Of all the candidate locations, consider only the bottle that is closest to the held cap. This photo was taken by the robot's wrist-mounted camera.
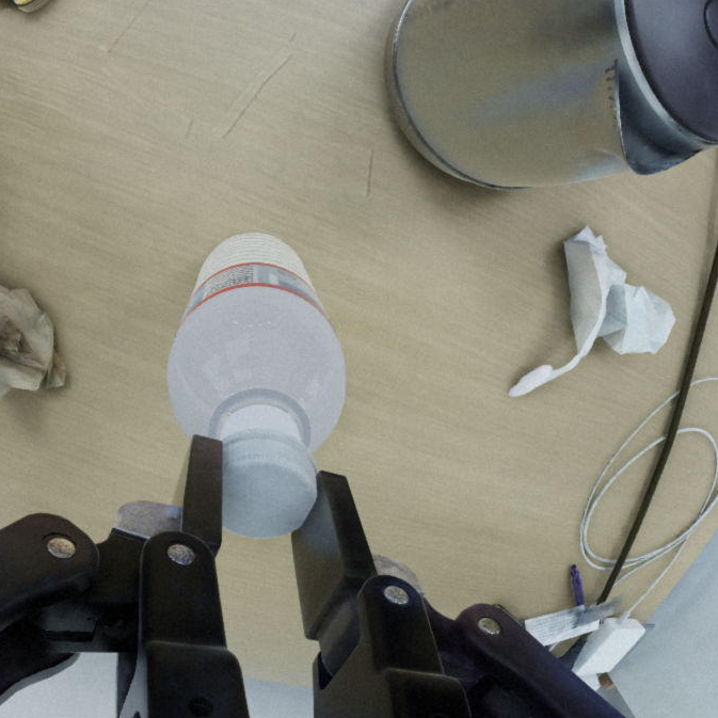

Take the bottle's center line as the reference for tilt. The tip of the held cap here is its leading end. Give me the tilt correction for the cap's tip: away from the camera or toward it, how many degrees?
Away from the camera, 6°
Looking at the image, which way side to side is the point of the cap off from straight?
Right
